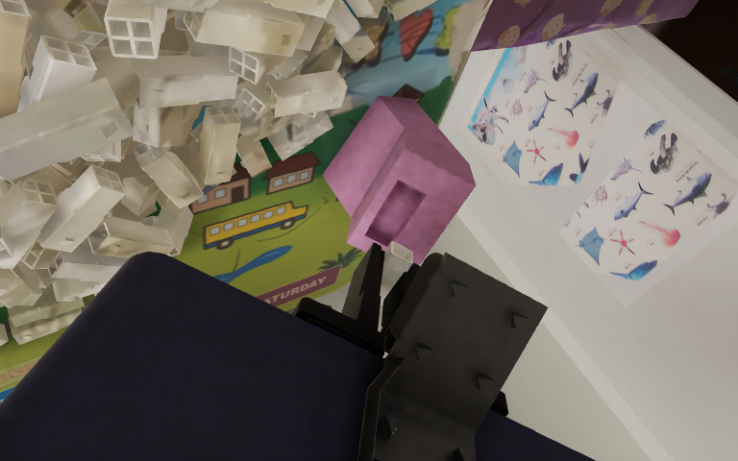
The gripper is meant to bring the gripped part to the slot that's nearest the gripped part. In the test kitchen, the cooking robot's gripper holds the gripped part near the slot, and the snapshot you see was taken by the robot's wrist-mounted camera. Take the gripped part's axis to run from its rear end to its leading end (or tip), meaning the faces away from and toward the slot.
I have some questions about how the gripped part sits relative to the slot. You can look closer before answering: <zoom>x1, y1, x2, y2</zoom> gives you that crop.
<zoom>280, 130, 470, 320</zoom>
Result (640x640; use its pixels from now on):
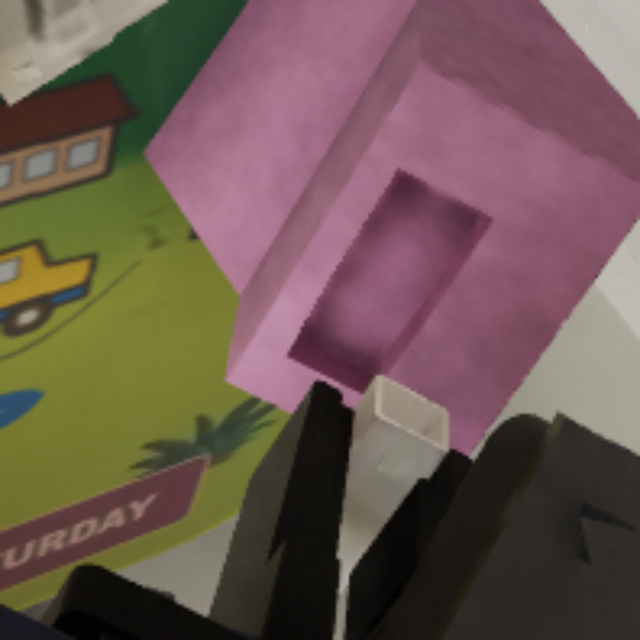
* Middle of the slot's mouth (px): [385, 288]
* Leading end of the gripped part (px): [356, 472]
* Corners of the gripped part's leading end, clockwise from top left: [377, 372], [448, 409], [337, 565], [269, 531]
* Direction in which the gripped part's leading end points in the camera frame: [0.07, -0.47, 0.88]
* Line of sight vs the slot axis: 27°
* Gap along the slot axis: 20.7 mm
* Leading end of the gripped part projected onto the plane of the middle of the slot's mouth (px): [361, 384]
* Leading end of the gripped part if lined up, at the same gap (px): [383, 370]
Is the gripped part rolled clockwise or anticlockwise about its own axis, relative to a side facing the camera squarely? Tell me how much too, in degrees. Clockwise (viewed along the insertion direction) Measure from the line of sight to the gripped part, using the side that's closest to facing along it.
Clockwise, 27°
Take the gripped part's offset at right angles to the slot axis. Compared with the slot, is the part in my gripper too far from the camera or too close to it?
It's too far from the camera.
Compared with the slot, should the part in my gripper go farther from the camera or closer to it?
It should go closer to the camera.
